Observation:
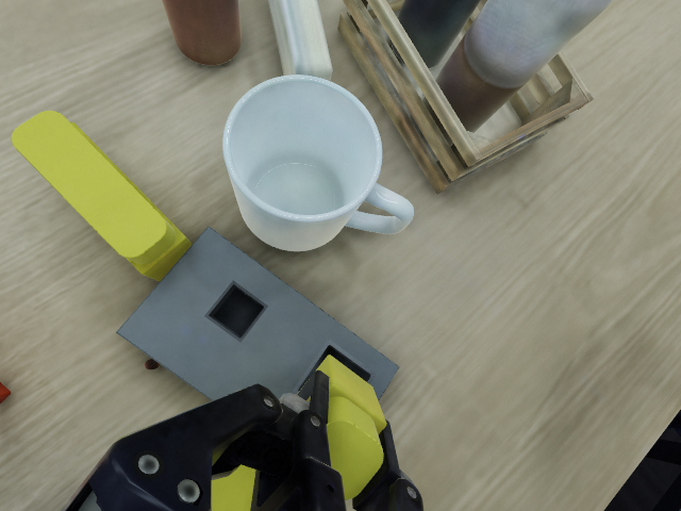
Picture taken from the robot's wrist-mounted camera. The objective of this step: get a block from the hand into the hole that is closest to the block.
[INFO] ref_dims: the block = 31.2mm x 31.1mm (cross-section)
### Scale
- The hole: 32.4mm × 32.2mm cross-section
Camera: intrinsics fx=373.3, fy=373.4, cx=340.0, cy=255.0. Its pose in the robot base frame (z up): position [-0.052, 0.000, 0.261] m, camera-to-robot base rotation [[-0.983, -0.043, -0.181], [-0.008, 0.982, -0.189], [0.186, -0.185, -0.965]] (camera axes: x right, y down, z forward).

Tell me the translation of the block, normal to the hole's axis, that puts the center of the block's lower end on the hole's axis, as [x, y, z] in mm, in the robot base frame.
[-4.9, -2.3, 0.0]
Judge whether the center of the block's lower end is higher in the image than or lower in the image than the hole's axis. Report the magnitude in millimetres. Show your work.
Leading end at [333, 393], hole at [335, 382]
Gap along the axis ≈ 22.9 mm
Pushed straight in, it lands at [327, 386]
Its miss has a component of 3.9 px toward the bottom of the picture
Scale that way ≈ 1.76 px/mm
Offset = 3.9 / 1.76 = 2.2 mm
Answer: Lower, 2.2 mm
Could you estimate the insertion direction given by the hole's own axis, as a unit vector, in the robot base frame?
[0.00, 0.00, -1.00]
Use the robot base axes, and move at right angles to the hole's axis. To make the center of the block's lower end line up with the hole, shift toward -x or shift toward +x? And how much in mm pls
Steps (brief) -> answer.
Move to the right ≈ 4.9 mm, along [-1.00, -0.01, 0.00]
Move toward the bottom of the picture ≈ -2.2 mm, along [-0.01, 1.00, 0.00]
x: 4.9 × -1.0 + -2.2 × -0.01 = -4.9 mm
Answer: -x, 4.9 mm
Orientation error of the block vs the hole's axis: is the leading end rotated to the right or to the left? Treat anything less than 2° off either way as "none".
Right
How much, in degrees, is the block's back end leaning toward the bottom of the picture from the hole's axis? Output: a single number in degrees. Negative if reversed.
15
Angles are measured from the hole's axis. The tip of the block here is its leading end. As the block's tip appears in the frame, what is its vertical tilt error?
Tip tilted up
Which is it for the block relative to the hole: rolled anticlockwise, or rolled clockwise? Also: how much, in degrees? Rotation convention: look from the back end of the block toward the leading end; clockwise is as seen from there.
Clockwise, 1°
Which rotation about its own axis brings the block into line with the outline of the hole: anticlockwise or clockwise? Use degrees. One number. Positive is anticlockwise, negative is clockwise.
1
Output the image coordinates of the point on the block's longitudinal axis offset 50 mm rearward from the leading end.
[340, 447]
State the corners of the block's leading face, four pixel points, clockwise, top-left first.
[329, 353], [374, 387], [338, 432], [292, 399]
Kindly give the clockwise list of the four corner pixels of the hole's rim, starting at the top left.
[329, 344], [371, 375], [341, 422], [297, 390]
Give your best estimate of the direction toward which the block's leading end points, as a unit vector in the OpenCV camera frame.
[-0.08, -0.07, 0.99]
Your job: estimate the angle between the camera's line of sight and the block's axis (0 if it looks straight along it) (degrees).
24°
